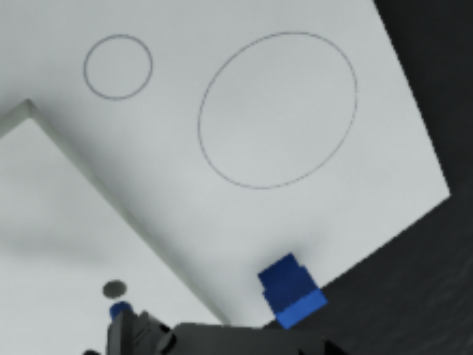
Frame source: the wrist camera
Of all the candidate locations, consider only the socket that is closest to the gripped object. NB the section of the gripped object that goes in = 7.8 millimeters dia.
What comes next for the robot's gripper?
Shift the gripped object 10.0 mm further from the camera. Then push it straight in.
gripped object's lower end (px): x=120, y=308
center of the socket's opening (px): x=114, y=289
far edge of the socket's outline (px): x=117, y=298
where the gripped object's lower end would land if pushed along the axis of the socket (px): x=109, y=270
